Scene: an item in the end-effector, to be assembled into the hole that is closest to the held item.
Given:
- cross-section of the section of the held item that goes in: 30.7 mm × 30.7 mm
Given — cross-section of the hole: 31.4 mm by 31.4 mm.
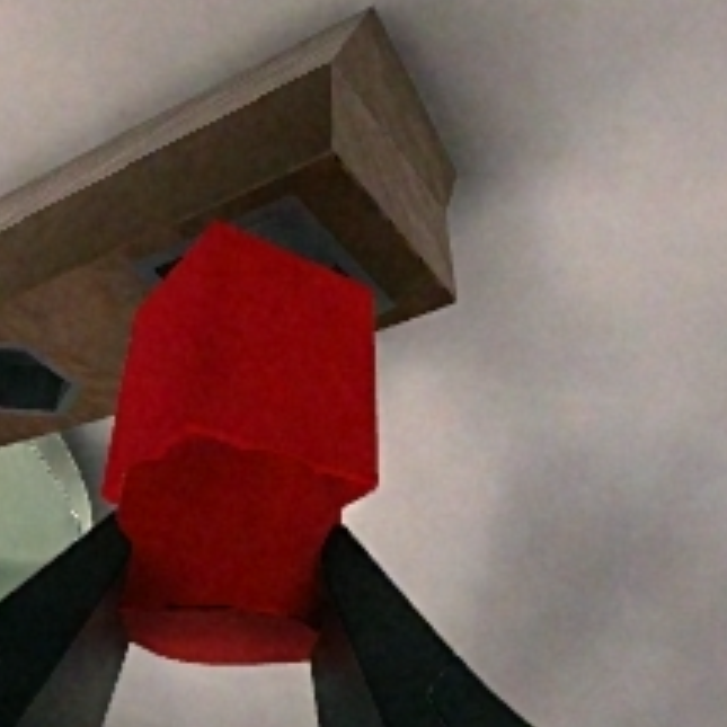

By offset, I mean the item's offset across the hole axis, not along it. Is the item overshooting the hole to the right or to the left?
left

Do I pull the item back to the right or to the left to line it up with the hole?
right

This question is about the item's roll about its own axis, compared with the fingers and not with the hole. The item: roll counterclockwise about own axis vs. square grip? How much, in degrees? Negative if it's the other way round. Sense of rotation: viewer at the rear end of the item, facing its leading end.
-29

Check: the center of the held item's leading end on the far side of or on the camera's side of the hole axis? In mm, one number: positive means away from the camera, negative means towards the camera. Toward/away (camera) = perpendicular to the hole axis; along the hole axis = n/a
-12.8

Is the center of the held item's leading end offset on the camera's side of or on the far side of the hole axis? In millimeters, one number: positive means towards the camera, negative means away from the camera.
12.8

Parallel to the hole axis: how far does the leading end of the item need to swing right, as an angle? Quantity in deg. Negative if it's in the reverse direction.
0

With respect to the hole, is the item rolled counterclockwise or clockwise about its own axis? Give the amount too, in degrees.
24 degrees counterclockwise

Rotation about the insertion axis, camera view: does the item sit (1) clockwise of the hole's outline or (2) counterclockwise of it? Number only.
2
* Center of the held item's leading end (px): (250, 303)
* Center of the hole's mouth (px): (265, 288)
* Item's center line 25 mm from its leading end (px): (239, 429)
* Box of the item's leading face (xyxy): [132, 217, 376, 371]
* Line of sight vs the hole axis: 51 degrees
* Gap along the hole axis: 13.8 mm
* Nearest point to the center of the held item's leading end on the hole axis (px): (260, 346)
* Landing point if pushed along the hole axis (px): (255, 243)
